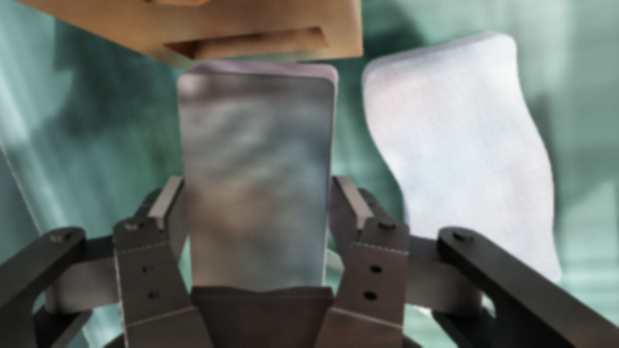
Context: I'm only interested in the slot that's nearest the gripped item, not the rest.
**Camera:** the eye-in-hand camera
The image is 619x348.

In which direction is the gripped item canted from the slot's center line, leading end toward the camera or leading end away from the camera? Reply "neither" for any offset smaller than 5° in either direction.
toward
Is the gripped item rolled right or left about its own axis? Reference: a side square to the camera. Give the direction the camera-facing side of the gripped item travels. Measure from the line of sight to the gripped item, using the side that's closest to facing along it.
left
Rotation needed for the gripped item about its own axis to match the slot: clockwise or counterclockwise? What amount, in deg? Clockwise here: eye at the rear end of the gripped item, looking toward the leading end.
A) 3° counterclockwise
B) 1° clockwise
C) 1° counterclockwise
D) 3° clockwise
A
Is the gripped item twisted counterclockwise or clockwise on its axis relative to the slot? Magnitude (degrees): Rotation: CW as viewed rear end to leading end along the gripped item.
3° clockwise
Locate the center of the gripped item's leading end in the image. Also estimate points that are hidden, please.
(258, 68)
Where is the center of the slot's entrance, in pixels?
(247, 45)
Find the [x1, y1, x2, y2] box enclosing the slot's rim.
[159, 26, 330, 60]
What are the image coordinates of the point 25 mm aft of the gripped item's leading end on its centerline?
(259, 135)
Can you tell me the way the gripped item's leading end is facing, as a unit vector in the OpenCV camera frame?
[-0.01, -0.94, -0.33]
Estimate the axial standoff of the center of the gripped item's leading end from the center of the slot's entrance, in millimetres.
8.4
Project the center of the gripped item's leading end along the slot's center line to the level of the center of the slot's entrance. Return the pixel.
(258, 44)
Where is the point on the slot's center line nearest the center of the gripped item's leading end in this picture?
(247, 69)
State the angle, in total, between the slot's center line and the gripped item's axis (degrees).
26
